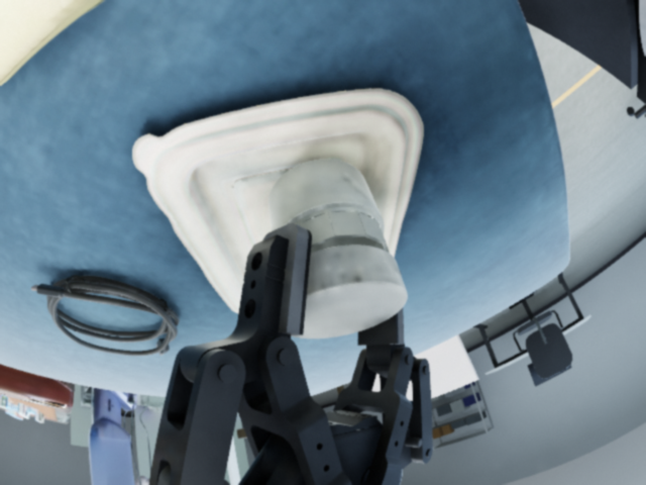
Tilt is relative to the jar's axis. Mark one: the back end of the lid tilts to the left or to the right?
left

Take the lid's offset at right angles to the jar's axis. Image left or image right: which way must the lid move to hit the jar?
Image right

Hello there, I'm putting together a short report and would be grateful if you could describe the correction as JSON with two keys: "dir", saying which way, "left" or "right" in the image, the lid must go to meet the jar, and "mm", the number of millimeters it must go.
{"dir": "right", "mm": 2.5}

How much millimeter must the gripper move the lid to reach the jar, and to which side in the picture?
2.5 mm to the right
